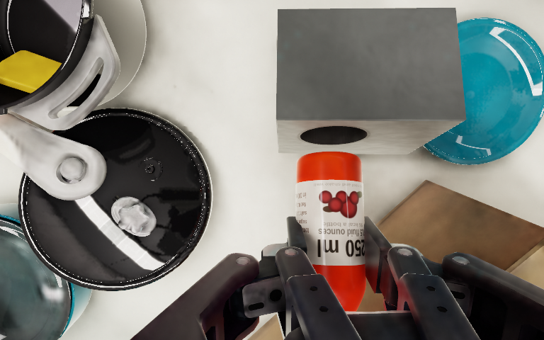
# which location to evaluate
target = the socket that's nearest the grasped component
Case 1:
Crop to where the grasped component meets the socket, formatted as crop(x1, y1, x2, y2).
crop(200, 80, 460, 340)
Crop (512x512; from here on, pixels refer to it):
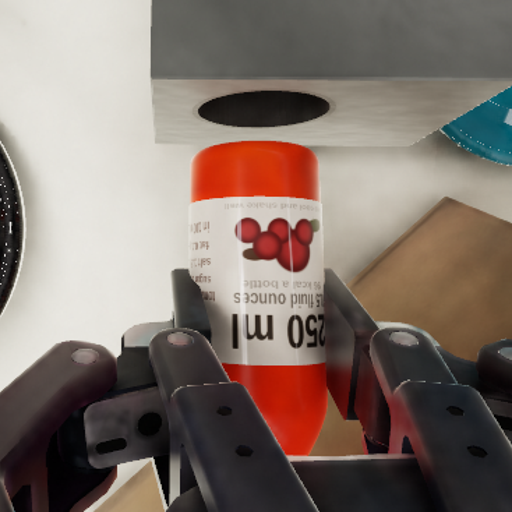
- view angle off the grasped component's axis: 77°
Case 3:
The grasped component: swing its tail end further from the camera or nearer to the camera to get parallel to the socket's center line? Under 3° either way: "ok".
ok
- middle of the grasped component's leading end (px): (253, 151)
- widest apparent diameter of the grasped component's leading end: 121 px
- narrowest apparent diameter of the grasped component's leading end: 26 px
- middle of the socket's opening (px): (262, 110)
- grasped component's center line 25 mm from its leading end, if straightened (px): (254, 245)
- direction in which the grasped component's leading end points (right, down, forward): [0.01, -0.98, 0.18]
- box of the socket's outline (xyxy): [197, 90, 329, 127]
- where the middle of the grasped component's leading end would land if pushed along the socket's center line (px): (252, 111)
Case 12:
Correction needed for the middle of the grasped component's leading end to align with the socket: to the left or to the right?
right
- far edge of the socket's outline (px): (262, 127)
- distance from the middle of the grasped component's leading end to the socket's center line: 2.6 mm
